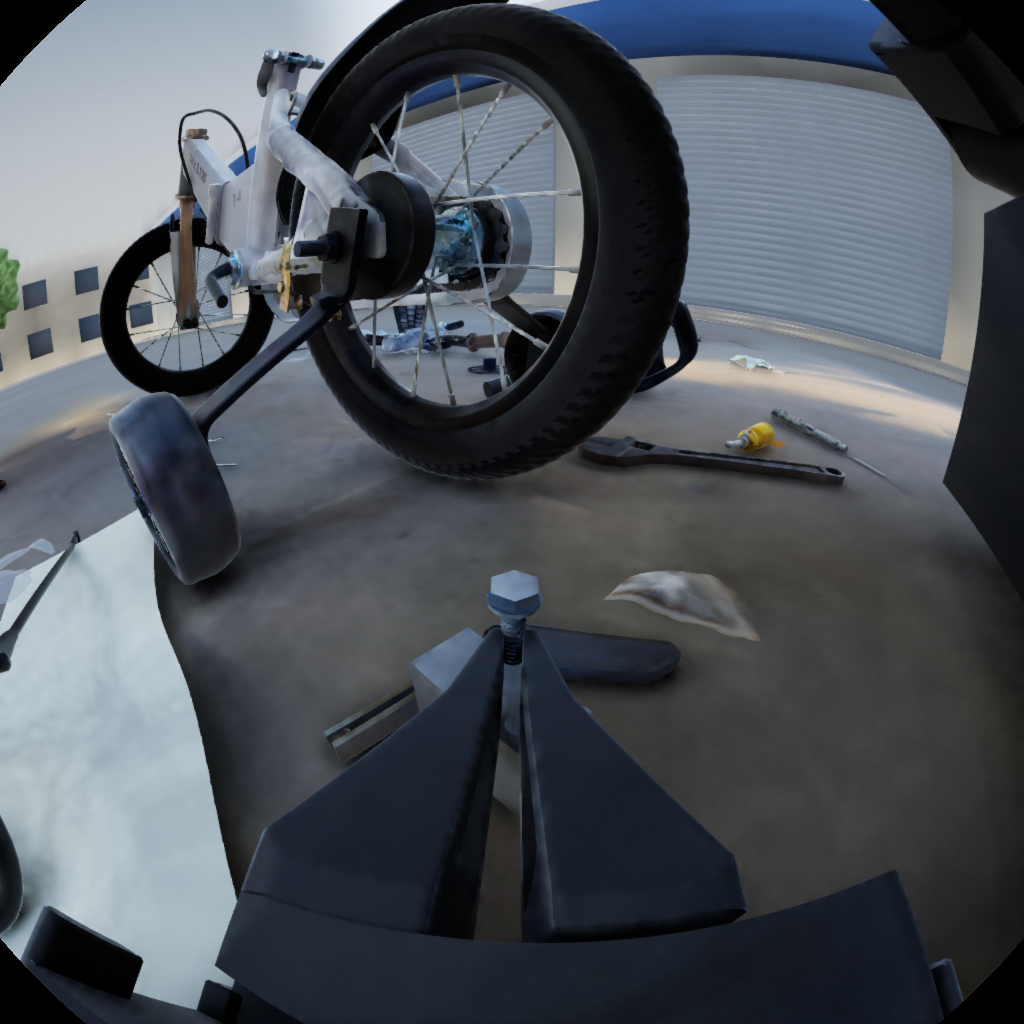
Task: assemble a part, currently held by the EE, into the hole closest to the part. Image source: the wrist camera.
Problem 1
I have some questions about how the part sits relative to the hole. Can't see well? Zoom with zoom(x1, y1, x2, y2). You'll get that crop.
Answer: zoom(380, 530, 630, 780)
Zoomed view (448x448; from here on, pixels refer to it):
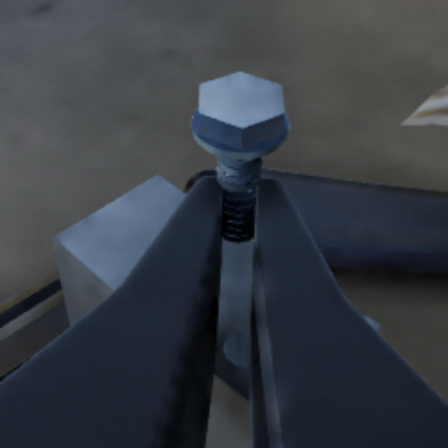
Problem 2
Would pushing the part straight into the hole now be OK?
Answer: No. Shift the part 1.6 mm right and 8.1 mm towards the camera. Then push it straight in.
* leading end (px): (237, 227)
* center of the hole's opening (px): (247, 348)
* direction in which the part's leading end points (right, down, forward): [-0.02, 0.89, 0.45]
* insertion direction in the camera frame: [0.00, 0.89, 0.46]
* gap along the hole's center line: 16.6 mm
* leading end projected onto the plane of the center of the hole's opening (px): (237, 304)
